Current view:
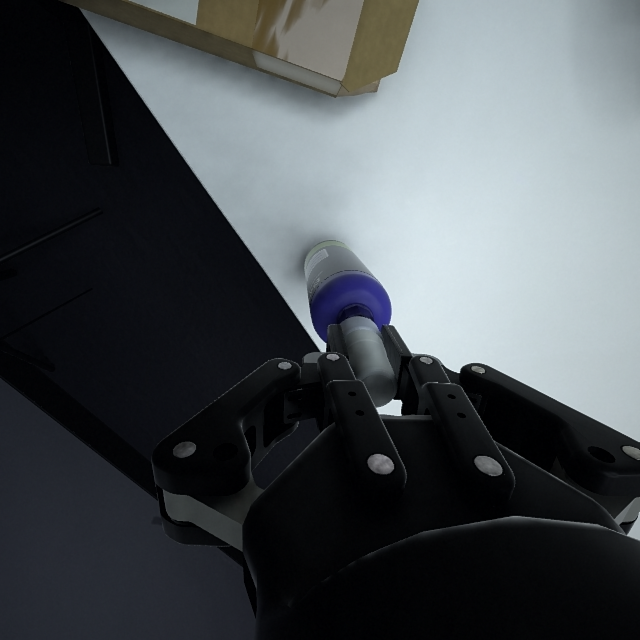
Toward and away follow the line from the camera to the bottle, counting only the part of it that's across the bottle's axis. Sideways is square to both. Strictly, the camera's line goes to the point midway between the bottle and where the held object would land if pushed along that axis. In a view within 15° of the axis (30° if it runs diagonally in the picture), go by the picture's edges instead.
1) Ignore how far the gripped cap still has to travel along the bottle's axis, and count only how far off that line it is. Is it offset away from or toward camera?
Away
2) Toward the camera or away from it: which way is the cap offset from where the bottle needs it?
Away
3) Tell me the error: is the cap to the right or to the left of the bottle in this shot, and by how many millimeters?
To the left, 2.8 millimeters
